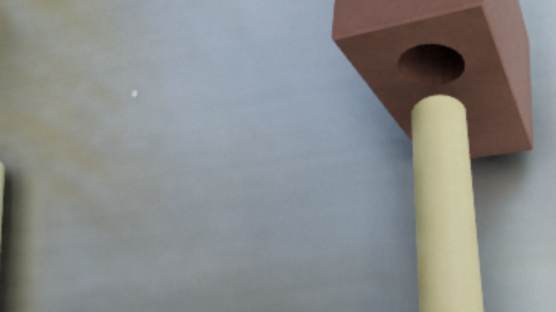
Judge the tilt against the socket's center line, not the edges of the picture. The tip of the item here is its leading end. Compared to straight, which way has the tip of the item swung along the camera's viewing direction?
Away from the camera
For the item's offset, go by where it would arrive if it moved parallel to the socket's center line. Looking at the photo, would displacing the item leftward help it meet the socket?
Yes
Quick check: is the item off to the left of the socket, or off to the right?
It's off to the right.
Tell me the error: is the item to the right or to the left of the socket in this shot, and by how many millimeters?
To the right, 1.3 millimeters
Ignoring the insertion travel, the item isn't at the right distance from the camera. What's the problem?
It's too far from the camera.
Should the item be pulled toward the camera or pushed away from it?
pulled
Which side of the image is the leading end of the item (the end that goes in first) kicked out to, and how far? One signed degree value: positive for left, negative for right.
4°
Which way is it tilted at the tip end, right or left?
left
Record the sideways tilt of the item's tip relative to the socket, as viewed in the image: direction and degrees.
Left, 4°
